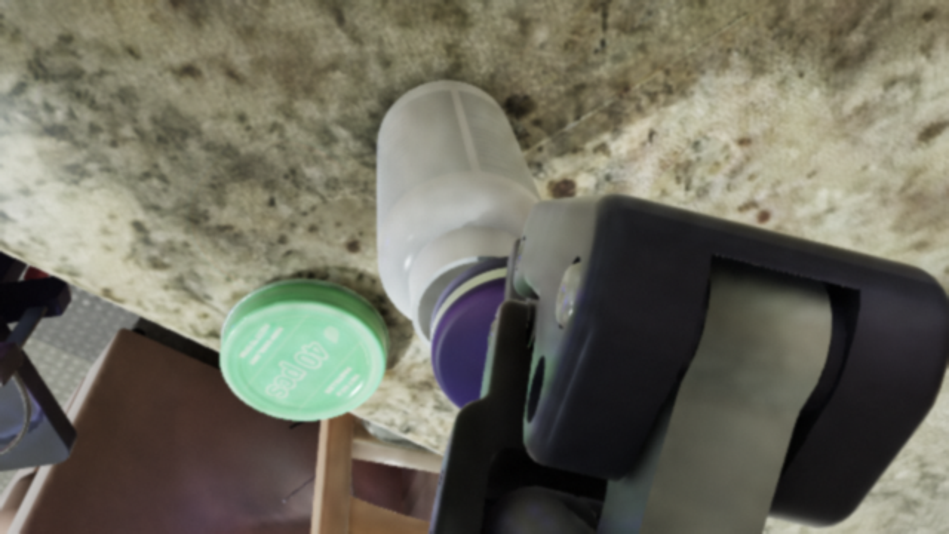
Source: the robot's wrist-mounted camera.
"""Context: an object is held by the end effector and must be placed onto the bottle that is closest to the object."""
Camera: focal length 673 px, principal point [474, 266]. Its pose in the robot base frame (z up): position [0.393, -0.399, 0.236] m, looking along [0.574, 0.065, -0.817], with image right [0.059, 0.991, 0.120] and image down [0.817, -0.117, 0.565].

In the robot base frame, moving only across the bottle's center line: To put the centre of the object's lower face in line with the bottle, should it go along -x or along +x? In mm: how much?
-x, 2 mm
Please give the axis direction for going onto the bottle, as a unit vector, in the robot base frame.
[0.00, 0.00, -1.00]
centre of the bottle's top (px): [478, 311]
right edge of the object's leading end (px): [589, 310]
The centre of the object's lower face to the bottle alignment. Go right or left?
left
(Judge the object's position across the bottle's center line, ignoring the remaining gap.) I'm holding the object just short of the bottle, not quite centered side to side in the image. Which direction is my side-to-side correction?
Leftward.
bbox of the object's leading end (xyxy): [430, 254, 590, 391]
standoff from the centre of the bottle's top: 5 mm
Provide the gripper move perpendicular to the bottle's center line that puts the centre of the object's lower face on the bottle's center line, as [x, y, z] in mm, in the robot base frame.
[-1.8, -7.3, 0.0]
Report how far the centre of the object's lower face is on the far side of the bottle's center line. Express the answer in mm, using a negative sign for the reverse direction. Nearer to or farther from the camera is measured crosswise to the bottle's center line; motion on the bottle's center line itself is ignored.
3
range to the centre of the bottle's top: 17.1 cm
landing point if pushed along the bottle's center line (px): [507, 314]
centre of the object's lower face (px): [510, 327]
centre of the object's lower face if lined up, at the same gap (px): [481, 325]
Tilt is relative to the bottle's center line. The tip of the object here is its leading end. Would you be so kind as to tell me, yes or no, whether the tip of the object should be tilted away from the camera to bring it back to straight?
No
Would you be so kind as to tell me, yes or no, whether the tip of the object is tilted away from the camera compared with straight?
Yes
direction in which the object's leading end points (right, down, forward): [-0.06, -0.45, 0.89]
